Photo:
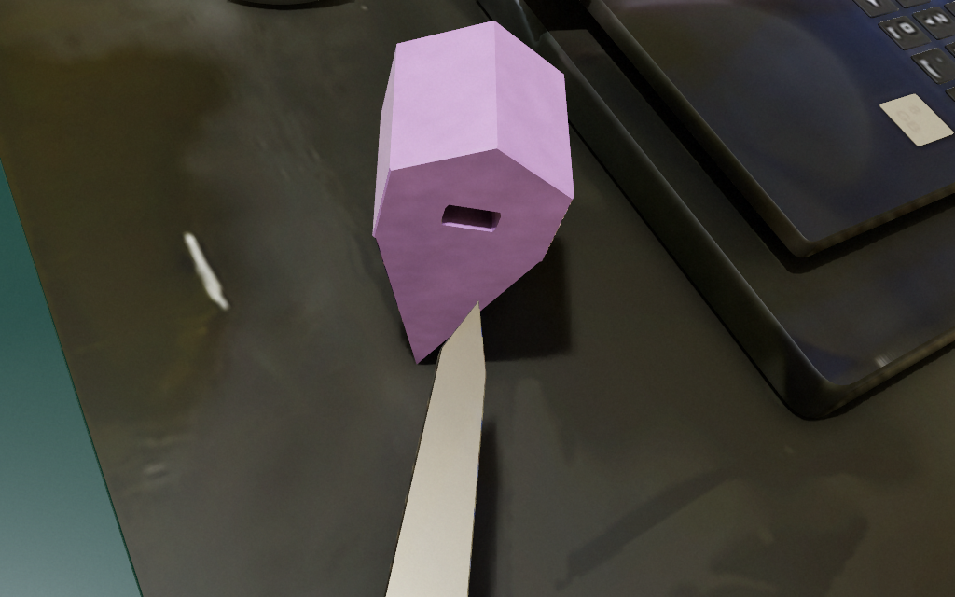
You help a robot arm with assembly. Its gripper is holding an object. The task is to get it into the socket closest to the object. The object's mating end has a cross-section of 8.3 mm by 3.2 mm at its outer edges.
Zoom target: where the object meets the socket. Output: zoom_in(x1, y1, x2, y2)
zoom_in(330, 200, 610, 480)
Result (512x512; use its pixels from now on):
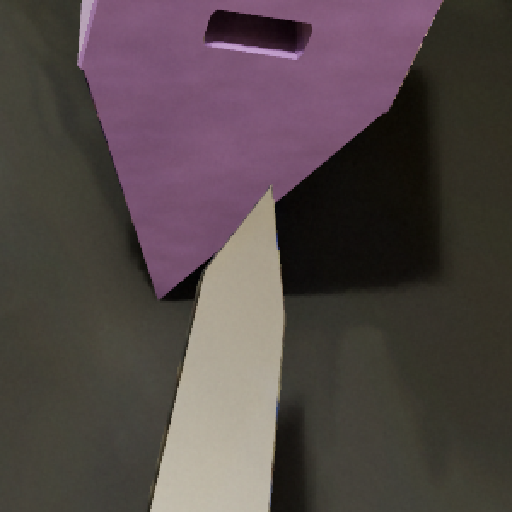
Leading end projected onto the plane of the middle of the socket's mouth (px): (267, 55)
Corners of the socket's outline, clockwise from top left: (212, 8), (315, 24), (300, 59), (200, 45)
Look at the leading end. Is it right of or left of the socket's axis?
Right
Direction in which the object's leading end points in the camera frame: [0.20, -0.80, 0.57]
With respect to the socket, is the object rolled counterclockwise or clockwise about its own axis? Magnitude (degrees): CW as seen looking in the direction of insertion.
Counterclockwise, 2°
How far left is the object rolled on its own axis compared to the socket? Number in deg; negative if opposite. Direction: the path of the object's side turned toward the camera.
+2
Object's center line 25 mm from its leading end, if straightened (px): (270, 394)
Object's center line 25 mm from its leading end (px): (219, 388)
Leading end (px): (269, 189)
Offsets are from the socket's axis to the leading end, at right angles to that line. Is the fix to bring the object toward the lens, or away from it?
Toward the lens, 3.7 mm.
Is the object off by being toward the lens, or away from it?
Away from the lens, 3.7 mm.
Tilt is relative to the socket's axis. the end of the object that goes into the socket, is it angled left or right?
right
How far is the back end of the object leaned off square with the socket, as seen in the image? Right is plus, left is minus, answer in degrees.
-12°
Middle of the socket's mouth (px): (257, 34)
